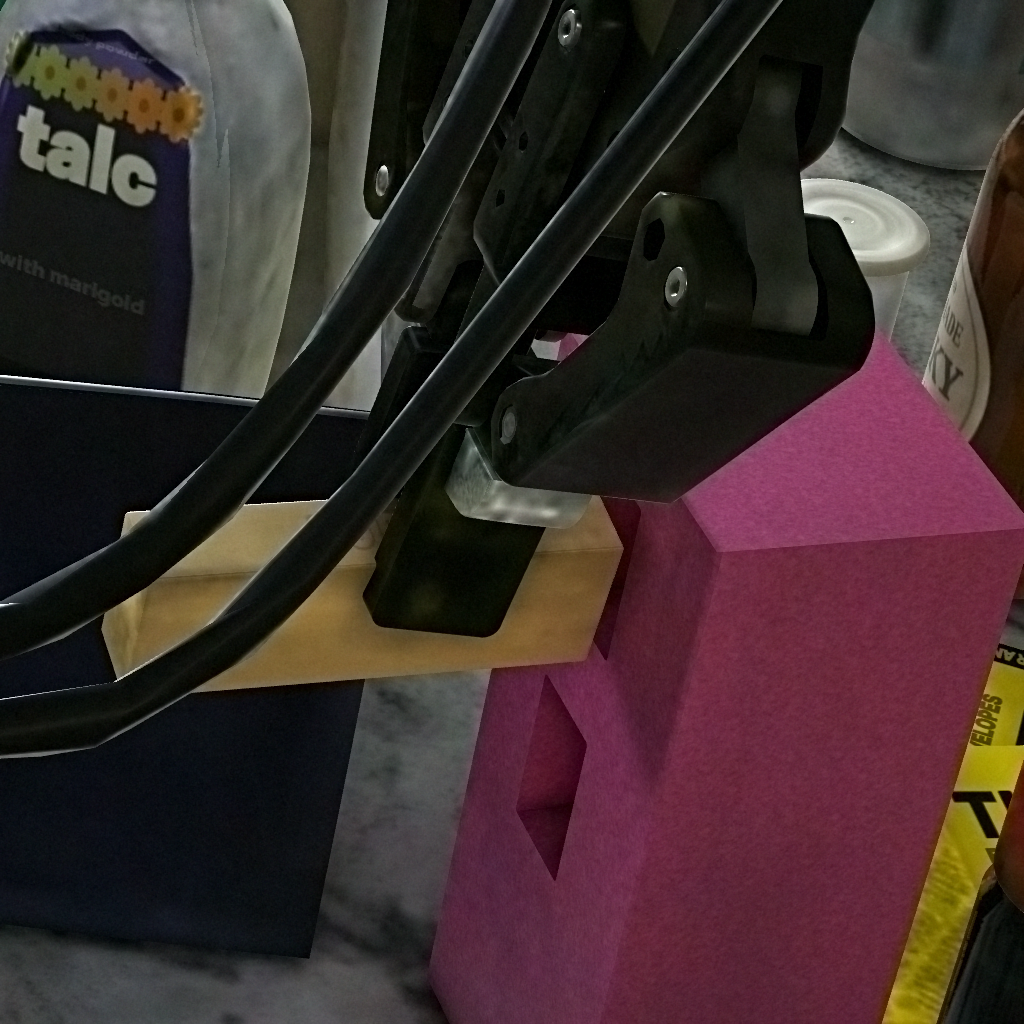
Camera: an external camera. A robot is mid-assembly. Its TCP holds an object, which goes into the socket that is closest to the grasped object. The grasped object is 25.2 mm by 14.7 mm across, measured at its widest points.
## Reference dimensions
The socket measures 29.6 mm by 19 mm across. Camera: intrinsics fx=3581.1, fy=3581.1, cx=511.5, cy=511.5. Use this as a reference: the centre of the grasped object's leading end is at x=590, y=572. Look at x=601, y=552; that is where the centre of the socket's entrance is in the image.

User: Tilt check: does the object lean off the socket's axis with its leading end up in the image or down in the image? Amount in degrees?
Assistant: 0°
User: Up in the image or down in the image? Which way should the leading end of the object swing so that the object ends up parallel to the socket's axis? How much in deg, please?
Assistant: 0°
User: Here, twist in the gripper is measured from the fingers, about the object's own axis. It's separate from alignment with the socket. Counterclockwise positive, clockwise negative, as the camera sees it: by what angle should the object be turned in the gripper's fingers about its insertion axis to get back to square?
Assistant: 8°
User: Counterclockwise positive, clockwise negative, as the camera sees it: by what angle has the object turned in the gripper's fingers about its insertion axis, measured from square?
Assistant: -8°
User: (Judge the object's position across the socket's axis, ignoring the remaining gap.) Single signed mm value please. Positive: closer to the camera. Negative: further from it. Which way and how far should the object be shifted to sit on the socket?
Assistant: -7.9
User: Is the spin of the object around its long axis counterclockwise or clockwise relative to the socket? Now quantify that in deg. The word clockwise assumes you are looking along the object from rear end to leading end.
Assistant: clockwise, 9°
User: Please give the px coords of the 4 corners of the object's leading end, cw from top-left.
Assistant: x=594, y=481, x=625, y=548, x=586, y=662, x=557, y=595
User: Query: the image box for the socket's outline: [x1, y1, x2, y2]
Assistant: [563, 441, 641, 662]
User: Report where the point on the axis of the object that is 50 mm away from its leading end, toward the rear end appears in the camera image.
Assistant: x=286, y=594
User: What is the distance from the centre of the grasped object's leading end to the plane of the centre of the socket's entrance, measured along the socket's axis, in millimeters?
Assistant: 5.6 mm
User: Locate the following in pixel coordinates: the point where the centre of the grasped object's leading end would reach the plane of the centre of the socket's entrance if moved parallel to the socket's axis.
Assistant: x=623, y=570
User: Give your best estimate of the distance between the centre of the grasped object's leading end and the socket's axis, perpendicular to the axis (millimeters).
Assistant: 8.5 mm
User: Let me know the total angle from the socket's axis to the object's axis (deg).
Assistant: 1°
